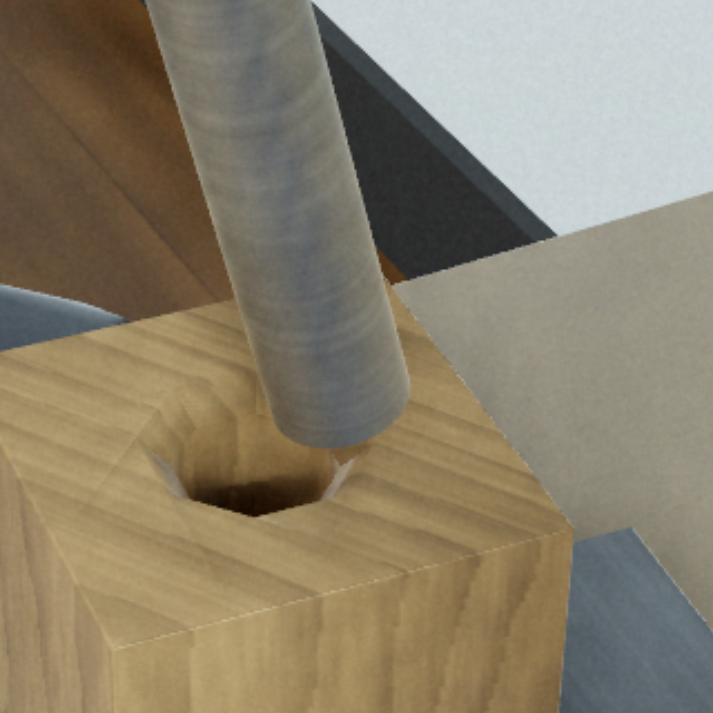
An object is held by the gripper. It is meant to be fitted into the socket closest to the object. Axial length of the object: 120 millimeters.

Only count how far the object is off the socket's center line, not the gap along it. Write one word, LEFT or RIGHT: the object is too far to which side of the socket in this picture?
RIGHT
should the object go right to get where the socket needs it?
no
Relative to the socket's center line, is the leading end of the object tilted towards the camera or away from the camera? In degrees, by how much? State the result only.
7 degrees away
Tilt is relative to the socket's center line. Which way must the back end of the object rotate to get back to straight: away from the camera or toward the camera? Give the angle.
Away from the camera, 7°
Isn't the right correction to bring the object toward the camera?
No
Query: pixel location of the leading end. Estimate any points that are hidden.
(342, 403)
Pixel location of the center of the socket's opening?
(255, 440)
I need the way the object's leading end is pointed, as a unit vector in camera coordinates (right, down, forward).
[0.19, 0.76, 0.62]
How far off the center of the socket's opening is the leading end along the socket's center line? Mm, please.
8 mm
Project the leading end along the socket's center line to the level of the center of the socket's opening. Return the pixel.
(338, 512)
